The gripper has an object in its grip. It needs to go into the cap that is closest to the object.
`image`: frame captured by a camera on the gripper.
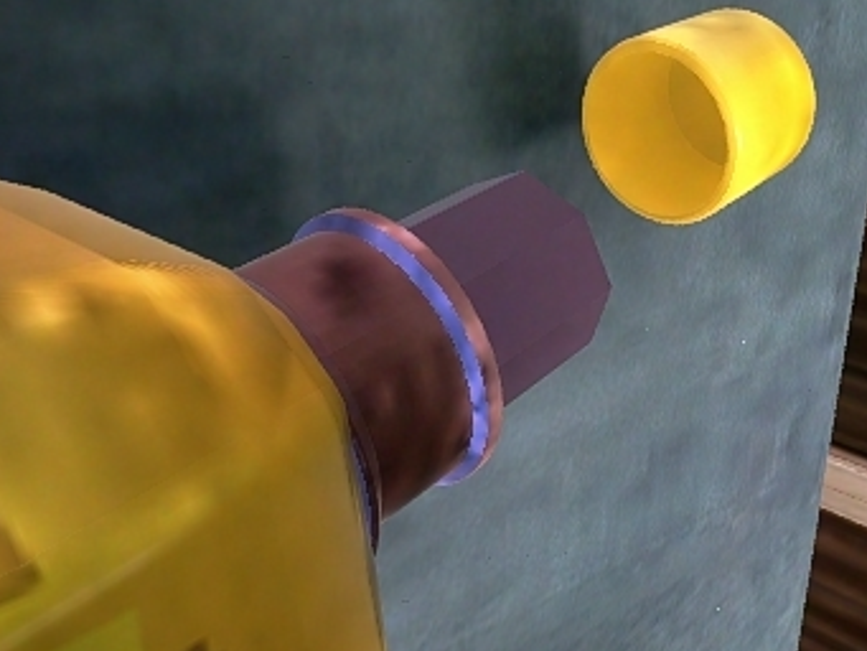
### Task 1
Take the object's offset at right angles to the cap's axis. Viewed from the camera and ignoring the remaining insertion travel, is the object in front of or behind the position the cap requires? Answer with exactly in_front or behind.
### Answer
in_front

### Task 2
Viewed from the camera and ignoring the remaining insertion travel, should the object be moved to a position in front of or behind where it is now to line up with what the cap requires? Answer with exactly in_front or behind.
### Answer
behind

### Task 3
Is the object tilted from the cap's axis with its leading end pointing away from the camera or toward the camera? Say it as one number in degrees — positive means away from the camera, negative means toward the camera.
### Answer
+1

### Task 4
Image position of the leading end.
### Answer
(532, 262)

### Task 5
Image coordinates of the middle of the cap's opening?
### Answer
(653, 135)

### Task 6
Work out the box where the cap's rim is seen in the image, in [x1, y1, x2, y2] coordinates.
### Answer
[588, 51, 727, 215]

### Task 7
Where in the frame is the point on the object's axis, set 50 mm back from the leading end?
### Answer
(167, 477)

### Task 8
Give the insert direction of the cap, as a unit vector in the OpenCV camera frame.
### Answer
[0.66, -0.37, 0.66]

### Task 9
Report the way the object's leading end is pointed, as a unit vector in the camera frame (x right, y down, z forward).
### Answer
[0.64, -0.38, 0.67]

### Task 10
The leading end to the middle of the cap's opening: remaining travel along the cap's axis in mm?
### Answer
36 mm

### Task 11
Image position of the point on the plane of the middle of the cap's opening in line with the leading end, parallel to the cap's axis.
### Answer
(695, 172)

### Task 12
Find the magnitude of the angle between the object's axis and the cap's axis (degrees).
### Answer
2°
